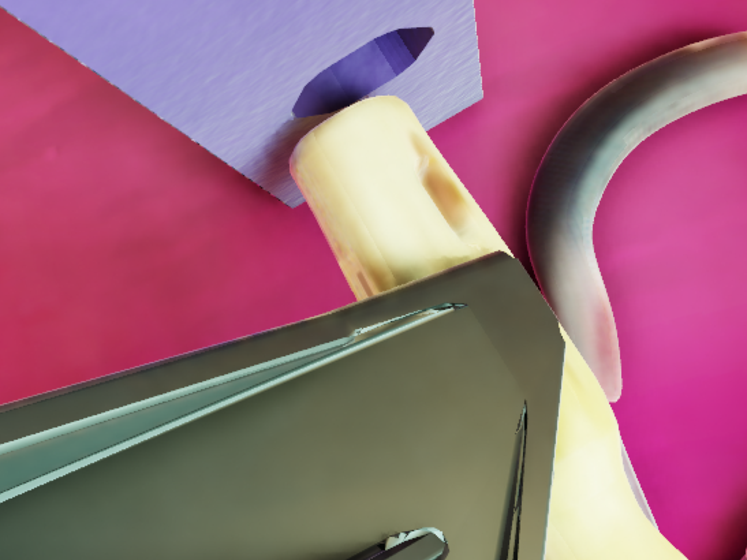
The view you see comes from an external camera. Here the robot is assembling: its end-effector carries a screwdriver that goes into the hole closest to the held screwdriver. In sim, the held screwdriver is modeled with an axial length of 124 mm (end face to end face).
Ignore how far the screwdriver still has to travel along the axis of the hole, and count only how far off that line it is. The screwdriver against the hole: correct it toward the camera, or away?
toward the camera

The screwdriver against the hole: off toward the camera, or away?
away

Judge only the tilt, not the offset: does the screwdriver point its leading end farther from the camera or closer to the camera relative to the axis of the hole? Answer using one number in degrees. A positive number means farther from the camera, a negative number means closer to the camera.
-1

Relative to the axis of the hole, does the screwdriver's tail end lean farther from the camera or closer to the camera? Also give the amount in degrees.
farther, 1°

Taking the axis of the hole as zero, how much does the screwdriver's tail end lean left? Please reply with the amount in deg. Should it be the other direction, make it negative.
0

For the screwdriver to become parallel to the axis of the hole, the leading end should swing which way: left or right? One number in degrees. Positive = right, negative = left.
0

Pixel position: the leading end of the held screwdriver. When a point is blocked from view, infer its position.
(341, 127)

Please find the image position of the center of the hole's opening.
(362, 73)

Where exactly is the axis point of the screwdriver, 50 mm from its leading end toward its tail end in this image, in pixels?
(558, 483)

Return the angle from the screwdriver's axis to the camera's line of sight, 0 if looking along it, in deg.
76°

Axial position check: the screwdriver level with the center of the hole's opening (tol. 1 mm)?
no

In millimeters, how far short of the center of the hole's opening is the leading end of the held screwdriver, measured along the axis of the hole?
3.4 mm

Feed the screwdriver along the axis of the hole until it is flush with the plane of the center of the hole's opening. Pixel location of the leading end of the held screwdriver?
(328, 105)

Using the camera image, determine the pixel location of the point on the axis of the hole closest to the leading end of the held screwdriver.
(375, 95)
